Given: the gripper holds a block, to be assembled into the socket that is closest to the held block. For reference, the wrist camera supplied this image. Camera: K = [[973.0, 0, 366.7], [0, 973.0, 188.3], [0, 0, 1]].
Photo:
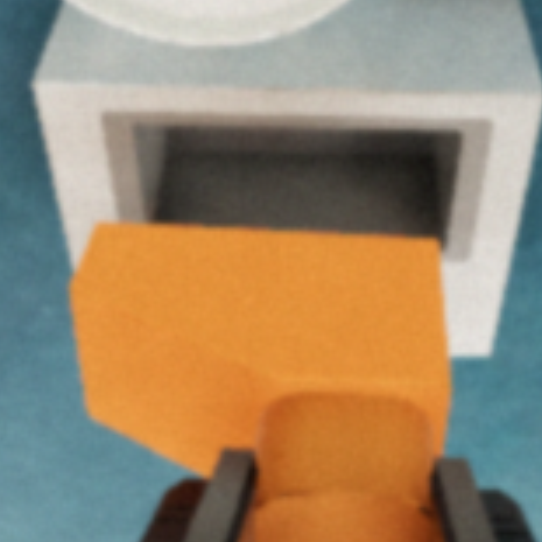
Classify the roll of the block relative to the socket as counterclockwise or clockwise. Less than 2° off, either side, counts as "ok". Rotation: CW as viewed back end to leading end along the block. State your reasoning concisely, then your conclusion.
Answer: Across its leading end, its midline runs from [102, 287] to [431, 304]
Matched to the socket, that would run from [102, 288] to [431, 303]
So it's rolled about 0°
Final answer: ok
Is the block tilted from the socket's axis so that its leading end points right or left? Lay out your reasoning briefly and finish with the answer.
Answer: Leading end at [267, 296]
30 mm back along its center line: [250, 411]
If it were straight, that would be at [259, 427]
The difference has a component of 9.4 px left
At about 5.93 px/mm, that's 9.4 / 5.93 = 1.6 mm
Its back end leans asin(1.6 / 30) = 3° that way, so its leading end points right
Final answer: right
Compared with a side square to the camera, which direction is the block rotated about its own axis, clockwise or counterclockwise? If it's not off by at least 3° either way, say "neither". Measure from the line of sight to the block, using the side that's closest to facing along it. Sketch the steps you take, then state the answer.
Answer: Across its leading end, its midline runs from [102, 287] to [431, 304]
Square to the camera, that would run from [101, 273] to [429, 317]
So it's rolled about 6° counterclockwise
Final answer: counterclockwise
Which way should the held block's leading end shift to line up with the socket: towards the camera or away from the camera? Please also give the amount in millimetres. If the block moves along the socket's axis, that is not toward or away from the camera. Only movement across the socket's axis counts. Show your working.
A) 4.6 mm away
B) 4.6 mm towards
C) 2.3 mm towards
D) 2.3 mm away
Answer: Leading end at [267, 296], socket at [298, 192]
Gap along the axis ≈ 27.9 mm
Pushed straight in, it lands at [273, 199]
Its miss has a component of 8.0 px away from the camera
Scale that way ≈ 3.45 px/mm
Offset = 8.0 / 3.45 = 2.3 mm
Final answer: C
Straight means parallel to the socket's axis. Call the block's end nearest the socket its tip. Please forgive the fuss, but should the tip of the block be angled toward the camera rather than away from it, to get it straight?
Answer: Yes
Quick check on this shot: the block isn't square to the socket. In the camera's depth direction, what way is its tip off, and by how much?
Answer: Away from the camera, 8°
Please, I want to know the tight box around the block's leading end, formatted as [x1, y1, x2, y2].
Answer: [94, 220, 439, 364]
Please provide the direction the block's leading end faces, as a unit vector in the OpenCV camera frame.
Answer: [0.01, -0.56, 0.83]
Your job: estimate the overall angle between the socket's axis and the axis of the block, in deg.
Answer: 8°
